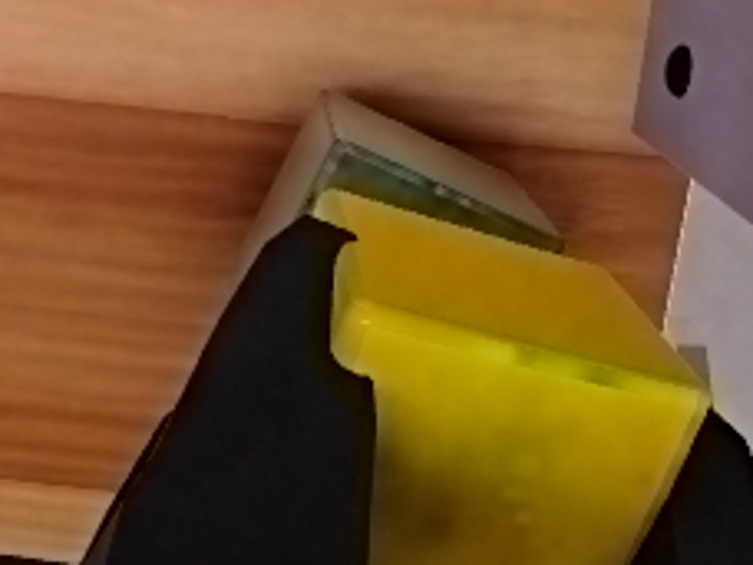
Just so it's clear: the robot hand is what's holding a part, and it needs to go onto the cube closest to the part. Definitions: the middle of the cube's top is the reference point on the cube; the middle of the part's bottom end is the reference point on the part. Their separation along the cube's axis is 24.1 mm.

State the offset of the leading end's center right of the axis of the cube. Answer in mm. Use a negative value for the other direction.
-0.3

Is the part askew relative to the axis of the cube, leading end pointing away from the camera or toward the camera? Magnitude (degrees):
0°

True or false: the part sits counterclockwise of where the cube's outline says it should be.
True.

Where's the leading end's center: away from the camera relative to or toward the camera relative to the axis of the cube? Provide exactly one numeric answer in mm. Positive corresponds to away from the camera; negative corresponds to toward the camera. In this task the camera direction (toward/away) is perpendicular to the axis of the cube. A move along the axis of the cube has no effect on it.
-3.9

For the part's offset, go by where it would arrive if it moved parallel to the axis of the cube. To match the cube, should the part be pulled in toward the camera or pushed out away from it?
Pushed out

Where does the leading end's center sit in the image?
[418, 364]

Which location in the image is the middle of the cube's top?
[400, 304]

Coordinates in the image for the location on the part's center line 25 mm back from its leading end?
[467, 498]

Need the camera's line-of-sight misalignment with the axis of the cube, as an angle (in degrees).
23°

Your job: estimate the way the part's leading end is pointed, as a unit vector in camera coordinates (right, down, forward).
[-0.13, -0.15, 0.98]

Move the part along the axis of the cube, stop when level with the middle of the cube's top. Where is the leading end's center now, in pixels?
[387, 275]
